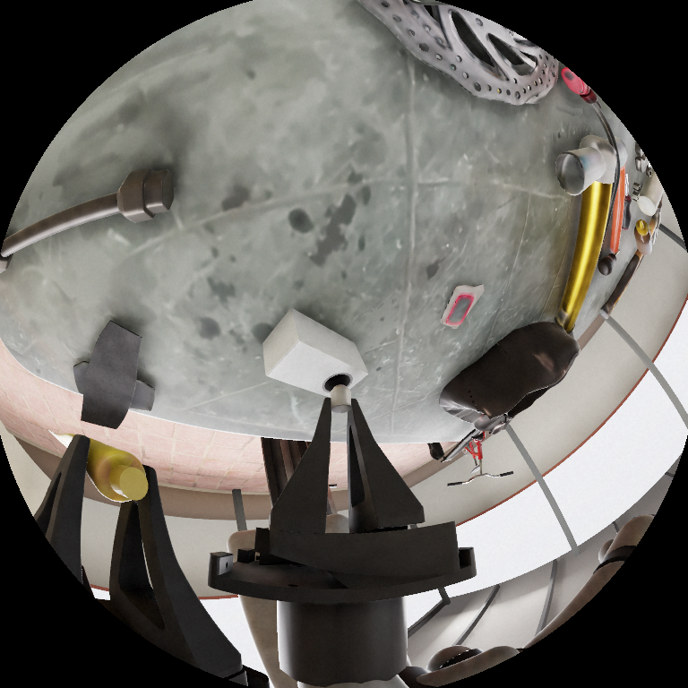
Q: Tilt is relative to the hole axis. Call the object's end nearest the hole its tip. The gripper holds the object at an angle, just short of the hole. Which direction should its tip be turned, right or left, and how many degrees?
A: Left, 12 degrees
